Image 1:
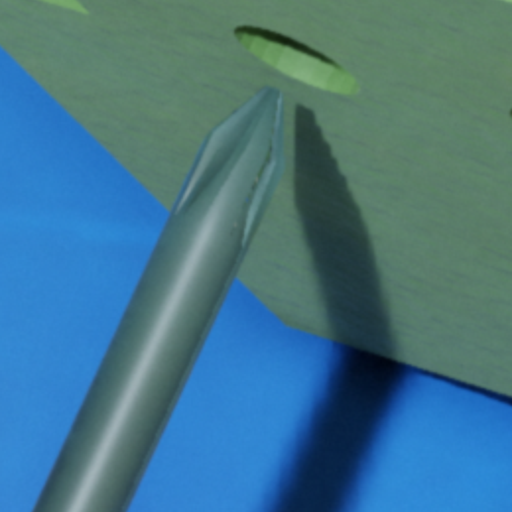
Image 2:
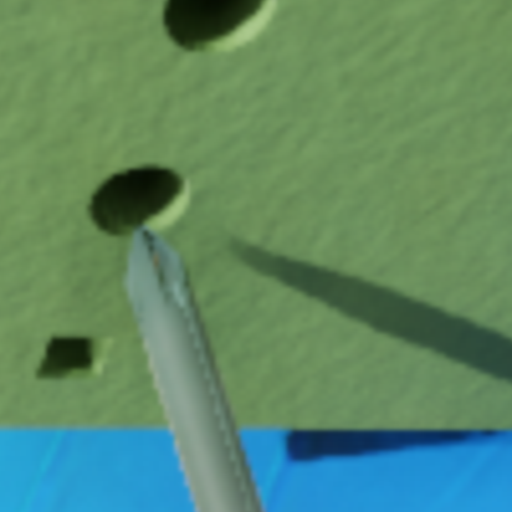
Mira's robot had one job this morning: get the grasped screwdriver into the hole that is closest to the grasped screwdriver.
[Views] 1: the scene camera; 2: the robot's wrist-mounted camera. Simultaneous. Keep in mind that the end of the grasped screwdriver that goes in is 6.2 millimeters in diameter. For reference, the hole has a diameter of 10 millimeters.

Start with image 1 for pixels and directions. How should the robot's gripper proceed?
It's lined up and straight, so slide it straight in.
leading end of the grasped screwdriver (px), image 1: (274, 89)
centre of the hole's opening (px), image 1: (297, 60)
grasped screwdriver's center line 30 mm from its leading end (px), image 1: (101, 464)
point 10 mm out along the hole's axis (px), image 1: (237, 182)
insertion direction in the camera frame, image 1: [0.43, -0.87, 0.23]
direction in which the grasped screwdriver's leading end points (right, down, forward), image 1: [0.41, -0.88, 0.23]
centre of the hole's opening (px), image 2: (139, 202)
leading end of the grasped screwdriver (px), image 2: (141, 229)
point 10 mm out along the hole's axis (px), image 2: (165, 292)
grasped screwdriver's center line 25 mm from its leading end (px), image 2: (213, 455)
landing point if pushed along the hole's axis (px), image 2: (134, 204)
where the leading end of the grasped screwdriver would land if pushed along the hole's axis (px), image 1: (290, 56)
